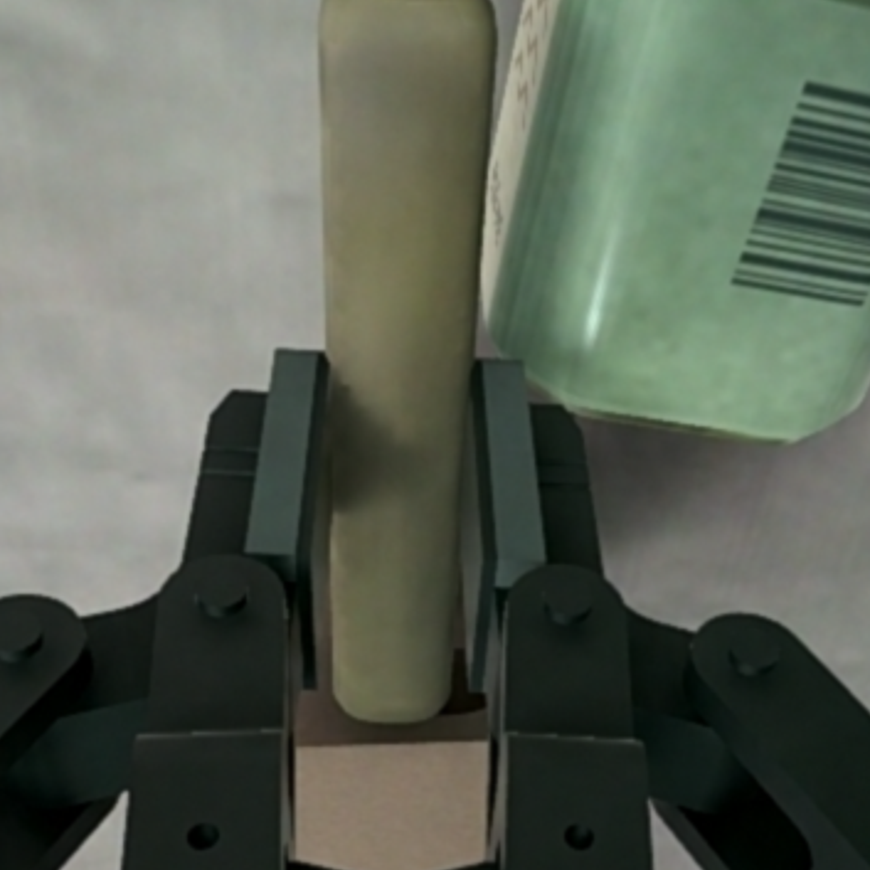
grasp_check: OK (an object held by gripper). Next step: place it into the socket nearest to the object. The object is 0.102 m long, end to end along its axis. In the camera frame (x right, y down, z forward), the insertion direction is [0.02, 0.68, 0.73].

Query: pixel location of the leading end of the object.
x=392, y=692
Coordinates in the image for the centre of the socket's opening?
x=446, y=681
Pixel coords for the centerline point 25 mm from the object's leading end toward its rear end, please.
x=394, y=573
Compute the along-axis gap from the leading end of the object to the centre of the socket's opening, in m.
0.0014
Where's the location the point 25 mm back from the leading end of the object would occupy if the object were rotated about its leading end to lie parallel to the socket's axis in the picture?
x=373, y=574
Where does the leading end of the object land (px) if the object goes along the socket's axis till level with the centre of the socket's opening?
x=392, y=698
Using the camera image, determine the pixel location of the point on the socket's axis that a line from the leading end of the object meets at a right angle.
x=445, y=675
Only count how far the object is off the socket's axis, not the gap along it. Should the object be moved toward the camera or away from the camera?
away from the camera
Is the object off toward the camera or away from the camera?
toward the camera
